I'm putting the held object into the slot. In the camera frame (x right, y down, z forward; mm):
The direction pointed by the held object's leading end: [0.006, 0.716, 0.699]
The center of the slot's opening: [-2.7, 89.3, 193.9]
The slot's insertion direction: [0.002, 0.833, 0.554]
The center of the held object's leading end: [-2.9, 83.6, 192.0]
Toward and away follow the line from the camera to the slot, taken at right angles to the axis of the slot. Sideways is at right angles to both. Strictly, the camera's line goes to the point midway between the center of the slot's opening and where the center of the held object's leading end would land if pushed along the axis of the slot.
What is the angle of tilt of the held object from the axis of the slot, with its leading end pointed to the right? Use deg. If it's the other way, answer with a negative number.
0
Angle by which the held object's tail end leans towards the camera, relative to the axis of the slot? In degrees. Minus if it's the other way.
+11
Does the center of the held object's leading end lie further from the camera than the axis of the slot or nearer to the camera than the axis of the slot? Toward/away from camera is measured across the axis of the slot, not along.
Further
